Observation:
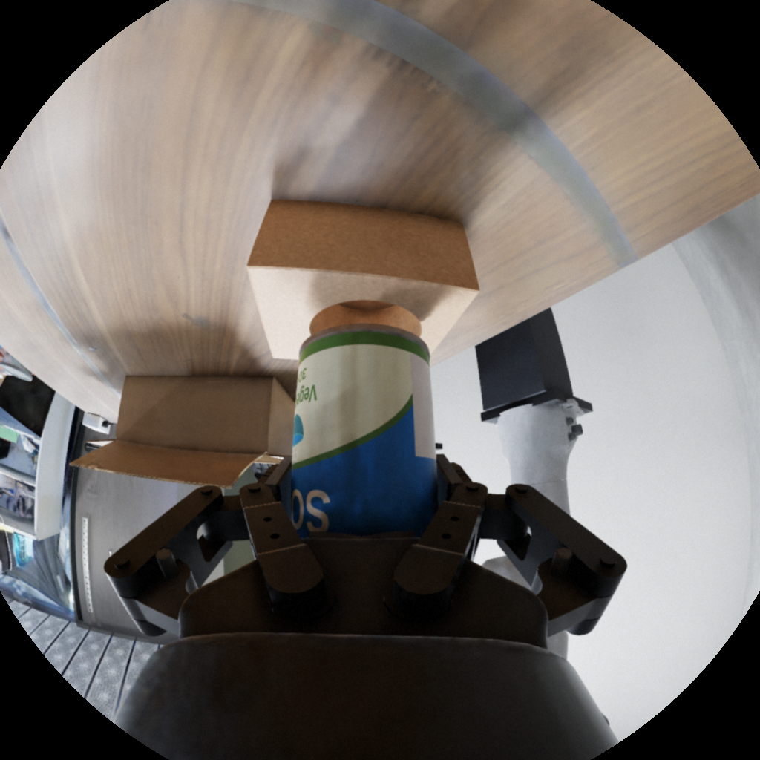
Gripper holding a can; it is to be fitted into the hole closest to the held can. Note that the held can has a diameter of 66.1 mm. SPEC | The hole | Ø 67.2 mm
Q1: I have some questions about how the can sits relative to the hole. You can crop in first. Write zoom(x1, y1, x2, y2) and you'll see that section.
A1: zoom(150, 190, 570, 610)
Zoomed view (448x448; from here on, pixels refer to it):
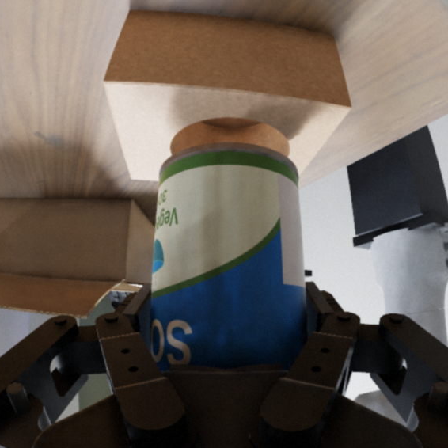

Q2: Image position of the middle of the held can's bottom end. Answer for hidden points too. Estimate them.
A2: [228, 179]

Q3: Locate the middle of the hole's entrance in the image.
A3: [229, 152]

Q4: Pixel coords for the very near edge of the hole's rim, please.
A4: [230, 117]

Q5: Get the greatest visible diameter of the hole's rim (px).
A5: 120 px

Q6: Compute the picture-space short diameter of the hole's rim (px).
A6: 61 px

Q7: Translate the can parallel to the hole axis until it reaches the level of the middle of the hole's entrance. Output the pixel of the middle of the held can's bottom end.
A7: [229, 135]

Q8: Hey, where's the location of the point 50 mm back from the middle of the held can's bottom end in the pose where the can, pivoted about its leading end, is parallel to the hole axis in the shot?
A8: [227, 285]

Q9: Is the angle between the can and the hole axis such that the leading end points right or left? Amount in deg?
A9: Left, 1°

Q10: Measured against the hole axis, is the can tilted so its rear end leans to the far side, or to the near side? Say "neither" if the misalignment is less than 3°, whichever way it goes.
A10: neither

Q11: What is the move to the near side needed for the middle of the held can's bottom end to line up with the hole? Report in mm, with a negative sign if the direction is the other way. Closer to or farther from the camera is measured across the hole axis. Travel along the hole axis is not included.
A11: -18.2

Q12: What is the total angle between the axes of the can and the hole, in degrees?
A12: 1°
